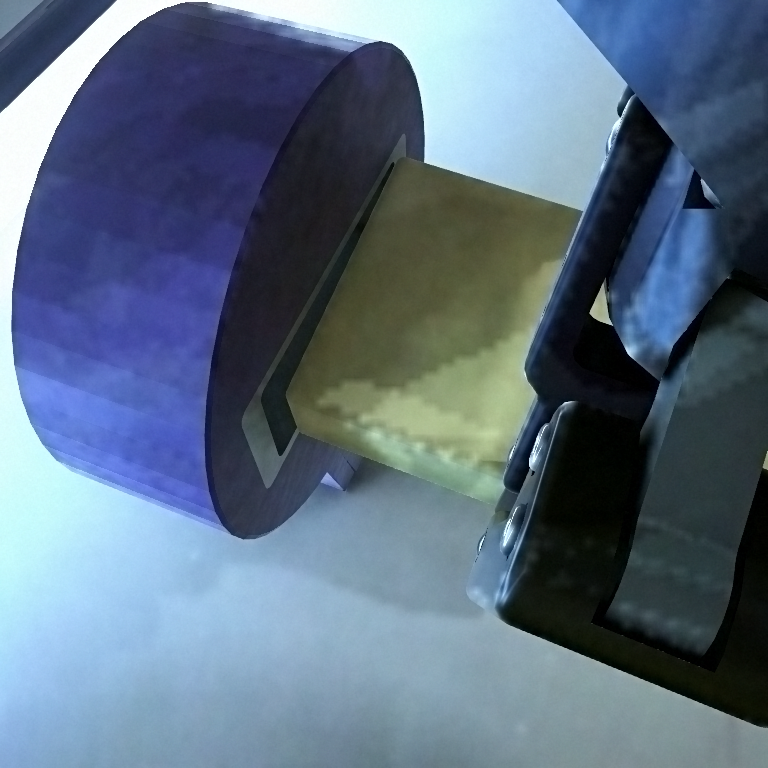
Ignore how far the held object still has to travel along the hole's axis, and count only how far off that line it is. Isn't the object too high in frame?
Yes
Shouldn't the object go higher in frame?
No
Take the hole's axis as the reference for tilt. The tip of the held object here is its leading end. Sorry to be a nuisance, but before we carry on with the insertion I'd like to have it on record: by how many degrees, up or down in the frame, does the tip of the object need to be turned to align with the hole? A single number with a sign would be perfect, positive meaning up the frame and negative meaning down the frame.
-2°
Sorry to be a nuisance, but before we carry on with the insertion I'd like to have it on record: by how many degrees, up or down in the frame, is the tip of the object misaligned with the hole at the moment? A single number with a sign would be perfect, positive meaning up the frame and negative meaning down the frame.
+2°
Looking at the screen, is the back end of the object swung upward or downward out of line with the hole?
downward
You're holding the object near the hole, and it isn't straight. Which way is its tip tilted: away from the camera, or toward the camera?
toward
